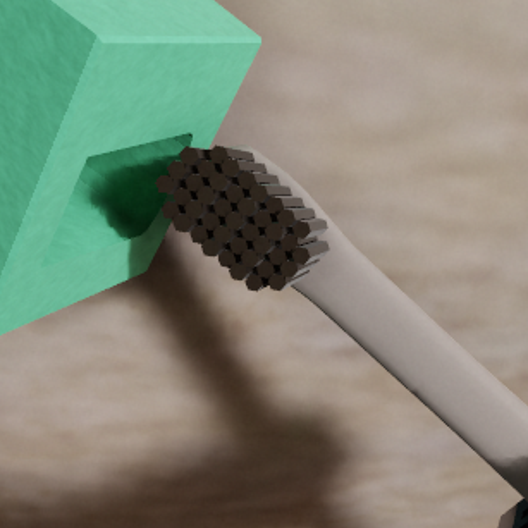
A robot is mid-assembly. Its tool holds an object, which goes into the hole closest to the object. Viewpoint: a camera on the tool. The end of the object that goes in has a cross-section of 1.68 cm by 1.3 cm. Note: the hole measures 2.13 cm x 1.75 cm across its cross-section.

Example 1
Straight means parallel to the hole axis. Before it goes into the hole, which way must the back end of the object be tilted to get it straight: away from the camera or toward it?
The back end must be tilted 5.9° toward the camera.
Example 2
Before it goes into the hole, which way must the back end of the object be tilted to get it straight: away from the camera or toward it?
The back end must be tilted 5.9° toward the camera.
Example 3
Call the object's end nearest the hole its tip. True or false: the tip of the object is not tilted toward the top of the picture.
False
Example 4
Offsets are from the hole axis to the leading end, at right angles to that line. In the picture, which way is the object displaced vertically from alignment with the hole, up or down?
Up
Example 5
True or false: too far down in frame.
False
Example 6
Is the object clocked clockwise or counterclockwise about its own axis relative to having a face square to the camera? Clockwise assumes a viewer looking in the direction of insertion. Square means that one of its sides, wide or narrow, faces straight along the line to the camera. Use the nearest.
counterclockwise
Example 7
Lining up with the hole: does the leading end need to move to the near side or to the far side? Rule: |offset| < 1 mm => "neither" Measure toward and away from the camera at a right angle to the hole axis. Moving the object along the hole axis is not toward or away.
near side
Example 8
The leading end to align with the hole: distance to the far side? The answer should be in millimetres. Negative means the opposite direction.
-5
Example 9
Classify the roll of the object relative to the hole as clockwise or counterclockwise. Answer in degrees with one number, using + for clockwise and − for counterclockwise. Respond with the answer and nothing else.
+15.2
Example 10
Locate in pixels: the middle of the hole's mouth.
(123, 197)
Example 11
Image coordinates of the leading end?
(187, 158)
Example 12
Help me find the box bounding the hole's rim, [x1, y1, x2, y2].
[37, 131, 198, 272]
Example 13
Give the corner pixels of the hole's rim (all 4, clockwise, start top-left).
(89, 152), (198, 131), (149, 232), (37, 272)
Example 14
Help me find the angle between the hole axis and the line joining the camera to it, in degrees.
67.6 deg
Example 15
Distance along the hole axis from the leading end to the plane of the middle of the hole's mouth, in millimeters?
1 mm
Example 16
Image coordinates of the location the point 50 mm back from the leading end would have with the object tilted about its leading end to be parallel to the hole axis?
(487, 383)
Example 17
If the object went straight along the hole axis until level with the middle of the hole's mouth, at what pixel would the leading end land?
(179, 152)
